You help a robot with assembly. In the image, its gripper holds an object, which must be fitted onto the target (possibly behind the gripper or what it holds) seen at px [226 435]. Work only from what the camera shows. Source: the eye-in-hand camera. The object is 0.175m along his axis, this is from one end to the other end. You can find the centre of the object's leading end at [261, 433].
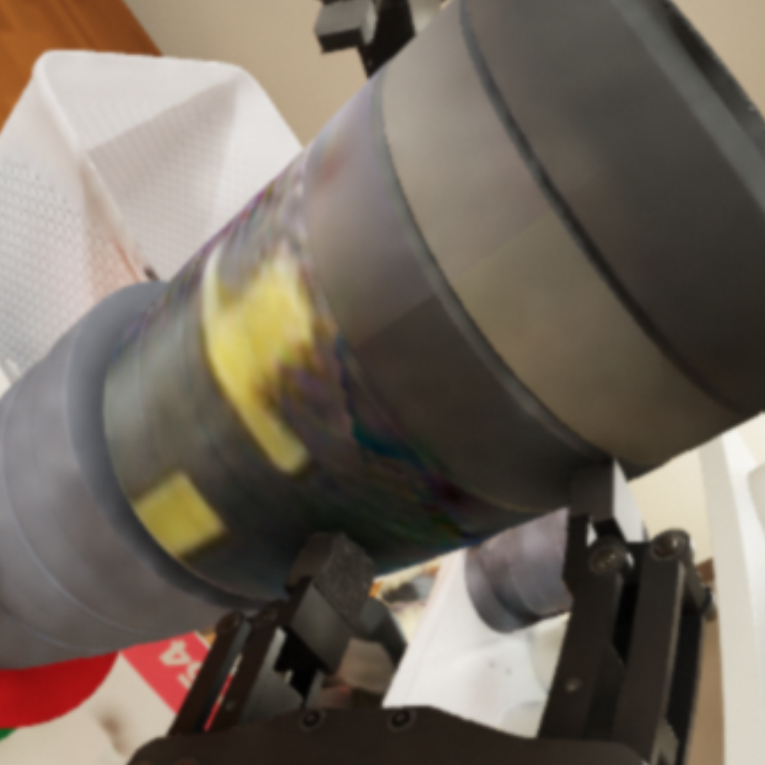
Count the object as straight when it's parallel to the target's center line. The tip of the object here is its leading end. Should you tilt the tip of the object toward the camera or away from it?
toward
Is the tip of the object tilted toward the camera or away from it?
away
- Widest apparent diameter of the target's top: 359 px
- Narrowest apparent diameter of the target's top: 245 px
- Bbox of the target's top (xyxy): [66, 280, 350, 611]
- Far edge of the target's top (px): [314, 384]
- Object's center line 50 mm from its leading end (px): [356, 375]
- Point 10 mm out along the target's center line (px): [244, 424]
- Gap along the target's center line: 15.5 mm
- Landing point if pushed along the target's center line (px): [231, 450]
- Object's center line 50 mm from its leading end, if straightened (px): [373, 367]
